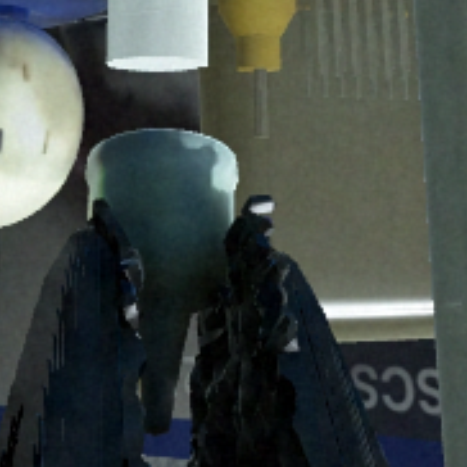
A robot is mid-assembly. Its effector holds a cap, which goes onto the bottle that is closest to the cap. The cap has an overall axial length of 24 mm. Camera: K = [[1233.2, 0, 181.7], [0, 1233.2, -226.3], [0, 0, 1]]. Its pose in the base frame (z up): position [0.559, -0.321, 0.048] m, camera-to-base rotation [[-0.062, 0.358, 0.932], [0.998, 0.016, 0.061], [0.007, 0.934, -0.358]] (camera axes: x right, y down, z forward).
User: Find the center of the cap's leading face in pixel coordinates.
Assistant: (161, 164)
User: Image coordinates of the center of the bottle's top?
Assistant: (157, 64)
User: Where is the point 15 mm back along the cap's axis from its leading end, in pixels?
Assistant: (159, 322)
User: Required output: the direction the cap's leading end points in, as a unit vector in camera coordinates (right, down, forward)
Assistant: [0.01, -0.73, 0.68]
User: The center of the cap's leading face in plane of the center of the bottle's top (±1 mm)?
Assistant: No
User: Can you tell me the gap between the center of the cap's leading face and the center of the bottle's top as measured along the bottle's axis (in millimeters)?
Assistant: 10.6
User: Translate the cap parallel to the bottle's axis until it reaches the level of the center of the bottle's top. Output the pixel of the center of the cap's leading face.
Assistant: (161, 54)
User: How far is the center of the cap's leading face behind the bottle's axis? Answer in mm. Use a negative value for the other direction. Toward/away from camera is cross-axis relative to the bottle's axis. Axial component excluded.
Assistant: -7.1
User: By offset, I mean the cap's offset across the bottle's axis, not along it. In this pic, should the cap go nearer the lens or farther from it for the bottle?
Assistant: Farther
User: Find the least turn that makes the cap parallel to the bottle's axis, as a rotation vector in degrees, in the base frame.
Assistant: [-2, 22, 0]
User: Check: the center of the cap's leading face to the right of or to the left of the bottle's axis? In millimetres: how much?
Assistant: 0.5 mm right
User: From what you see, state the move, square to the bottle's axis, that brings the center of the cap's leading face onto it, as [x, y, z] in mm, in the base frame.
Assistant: [7.1, -0.1, 0.0]
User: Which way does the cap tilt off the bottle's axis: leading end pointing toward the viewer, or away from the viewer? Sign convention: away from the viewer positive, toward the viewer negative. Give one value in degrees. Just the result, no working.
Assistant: 22.1
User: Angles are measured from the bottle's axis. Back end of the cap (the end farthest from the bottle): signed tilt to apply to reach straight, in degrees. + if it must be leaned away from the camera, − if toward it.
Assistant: 22.1°
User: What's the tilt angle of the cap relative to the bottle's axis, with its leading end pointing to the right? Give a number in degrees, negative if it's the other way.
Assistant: 1.1
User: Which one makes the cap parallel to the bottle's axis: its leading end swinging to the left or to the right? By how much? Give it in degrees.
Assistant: 1.1° left
